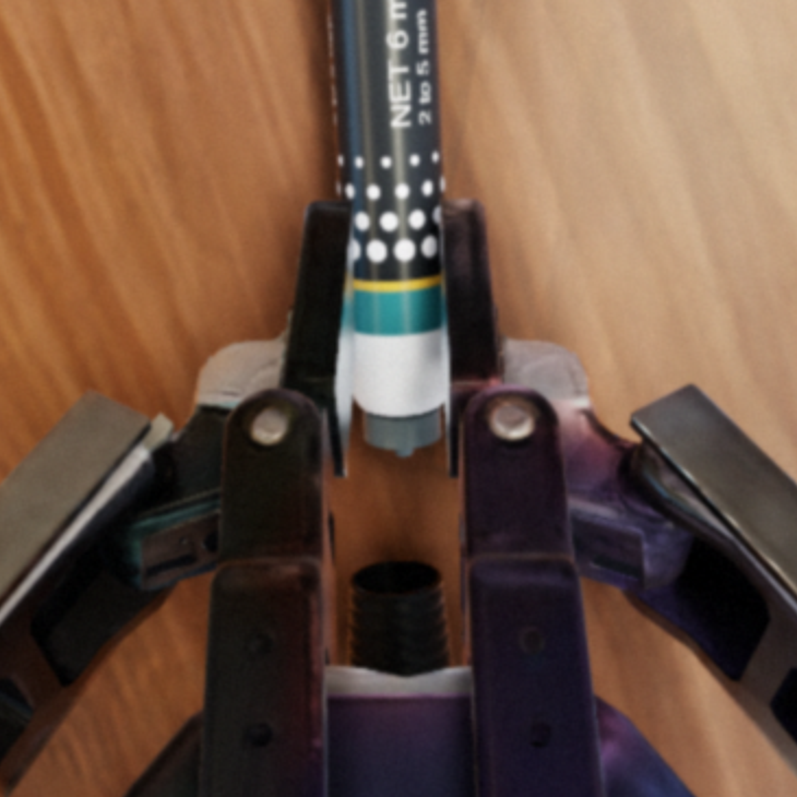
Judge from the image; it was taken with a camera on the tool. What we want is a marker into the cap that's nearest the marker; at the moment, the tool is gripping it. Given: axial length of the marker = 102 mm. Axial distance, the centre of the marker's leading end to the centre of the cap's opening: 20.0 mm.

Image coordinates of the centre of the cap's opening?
(395,576)
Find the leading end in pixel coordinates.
(404,456)
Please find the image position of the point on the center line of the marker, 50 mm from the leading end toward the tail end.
(389,153)
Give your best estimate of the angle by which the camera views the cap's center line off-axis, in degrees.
68°
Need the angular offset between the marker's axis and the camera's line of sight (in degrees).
68°
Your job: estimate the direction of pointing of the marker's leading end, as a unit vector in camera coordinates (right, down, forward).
[0.05, 0.98, 0.19]
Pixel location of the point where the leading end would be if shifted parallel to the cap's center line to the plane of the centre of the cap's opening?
(410,574)
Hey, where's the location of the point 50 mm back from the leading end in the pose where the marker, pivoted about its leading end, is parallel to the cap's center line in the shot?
(387,151)
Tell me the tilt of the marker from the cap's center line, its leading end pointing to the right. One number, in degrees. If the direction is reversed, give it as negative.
0
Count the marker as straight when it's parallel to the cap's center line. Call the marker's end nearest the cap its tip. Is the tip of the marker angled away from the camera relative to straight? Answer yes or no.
yes
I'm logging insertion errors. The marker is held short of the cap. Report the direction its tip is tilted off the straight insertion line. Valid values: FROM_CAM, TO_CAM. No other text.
FROM_CAM
